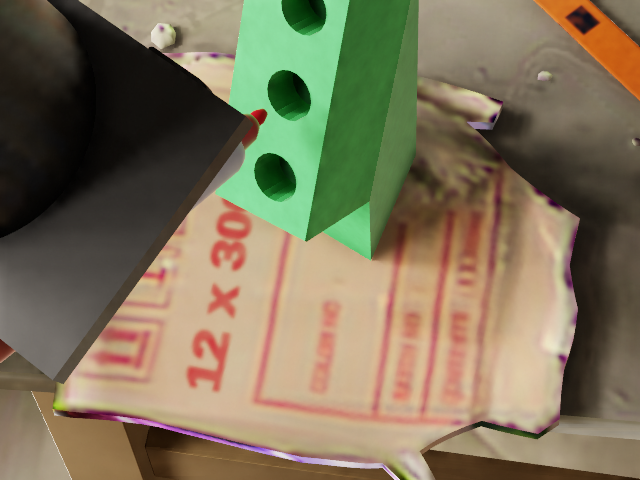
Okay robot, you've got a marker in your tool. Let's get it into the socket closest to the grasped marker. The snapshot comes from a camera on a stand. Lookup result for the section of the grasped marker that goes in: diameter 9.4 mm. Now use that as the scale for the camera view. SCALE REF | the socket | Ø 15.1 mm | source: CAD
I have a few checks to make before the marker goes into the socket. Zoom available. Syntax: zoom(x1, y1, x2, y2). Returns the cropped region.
zoom(240, 50, 350, 160)
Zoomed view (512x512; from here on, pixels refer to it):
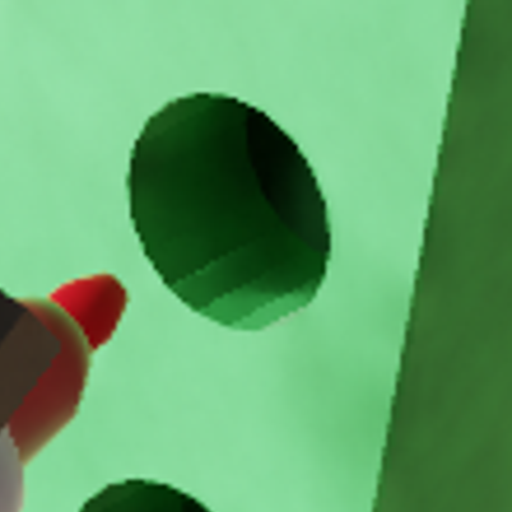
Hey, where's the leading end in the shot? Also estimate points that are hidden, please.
(117, 286)
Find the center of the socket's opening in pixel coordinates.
(228, 212)
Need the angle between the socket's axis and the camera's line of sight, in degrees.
41
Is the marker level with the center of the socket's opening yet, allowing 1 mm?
No
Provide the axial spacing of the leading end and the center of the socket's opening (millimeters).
10.0
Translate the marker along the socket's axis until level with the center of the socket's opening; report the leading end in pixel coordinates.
(214, 234)
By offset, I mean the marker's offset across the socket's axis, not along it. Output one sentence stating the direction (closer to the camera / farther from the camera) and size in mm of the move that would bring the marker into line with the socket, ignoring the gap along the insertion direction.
Move it 1.8 mm closer to the camera.
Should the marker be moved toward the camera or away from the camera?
toward the camera
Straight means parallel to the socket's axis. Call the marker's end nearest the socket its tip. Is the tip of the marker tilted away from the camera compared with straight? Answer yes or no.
no
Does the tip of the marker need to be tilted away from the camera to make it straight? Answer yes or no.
yes
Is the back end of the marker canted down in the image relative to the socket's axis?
Yes
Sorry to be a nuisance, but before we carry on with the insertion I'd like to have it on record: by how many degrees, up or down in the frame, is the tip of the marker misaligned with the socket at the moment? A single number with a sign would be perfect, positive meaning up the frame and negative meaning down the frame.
+9°
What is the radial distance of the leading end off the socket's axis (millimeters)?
2.0
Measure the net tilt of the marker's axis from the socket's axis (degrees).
15
